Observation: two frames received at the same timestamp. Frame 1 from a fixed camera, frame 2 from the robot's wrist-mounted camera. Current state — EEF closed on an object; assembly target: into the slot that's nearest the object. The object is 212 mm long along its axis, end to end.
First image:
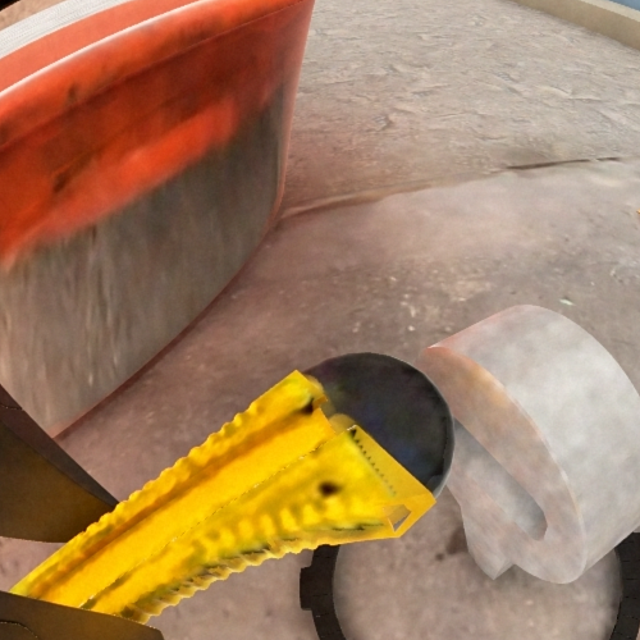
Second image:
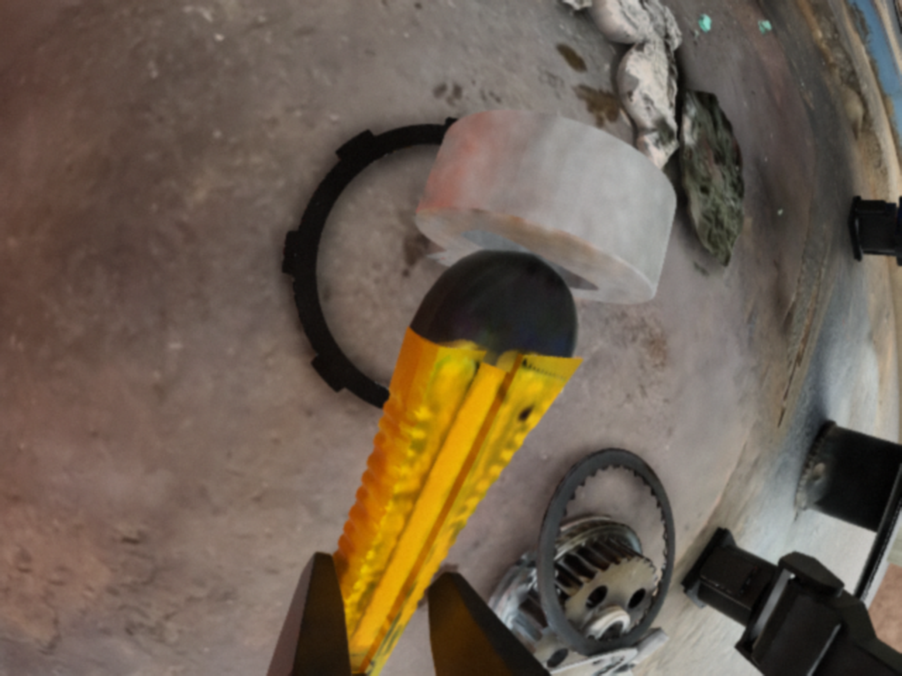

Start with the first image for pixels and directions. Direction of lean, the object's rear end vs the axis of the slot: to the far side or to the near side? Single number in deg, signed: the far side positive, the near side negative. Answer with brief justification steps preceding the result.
If it were straight, the object would be seen about 68° from end-on
It's seen about 74° from end-on
Its rear end leans 74 - 68 = 6° to the far side, so its leading end points to the near side
Answer: 6

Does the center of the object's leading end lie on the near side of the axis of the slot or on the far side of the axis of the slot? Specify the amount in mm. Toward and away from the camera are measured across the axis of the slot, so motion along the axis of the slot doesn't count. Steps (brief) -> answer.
The first image: leading end at (439, 395), slot at (486, 473)
The second image: leading end at (537, 259), slot at (532, 262)
Let g be the gap along the axis, d the offset away from the first image's camera, and s the offset downward in the first image
s ≈ -21.7 mm
In the first image it looks -0.7 mm out along the axis: 0.93 g + 0.37 d + 0.03 s = -0.7
In the second image it looks 0.9 mm across the axis (right is positive): -0.9 d + 0.43 s = 0.9
Solving: g = 4.5 mm, d = -11.4 mm
Answer: near side, 11.4 mm
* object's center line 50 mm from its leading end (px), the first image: (244, 510)
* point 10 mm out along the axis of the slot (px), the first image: (455, 494)
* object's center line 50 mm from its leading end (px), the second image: (445, 465)
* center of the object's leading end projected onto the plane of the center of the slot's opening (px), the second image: (543, 240)
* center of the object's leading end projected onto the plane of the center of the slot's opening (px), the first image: (454, 386)

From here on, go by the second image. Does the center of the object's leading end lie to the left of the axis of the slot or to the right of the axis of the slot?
right

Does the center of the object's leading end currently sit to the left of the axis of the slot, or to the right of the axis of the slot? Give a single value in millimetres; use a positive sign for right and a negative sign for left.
1.0

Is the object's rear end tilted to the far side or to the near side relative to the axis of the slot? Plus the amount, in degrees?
far side, 1°
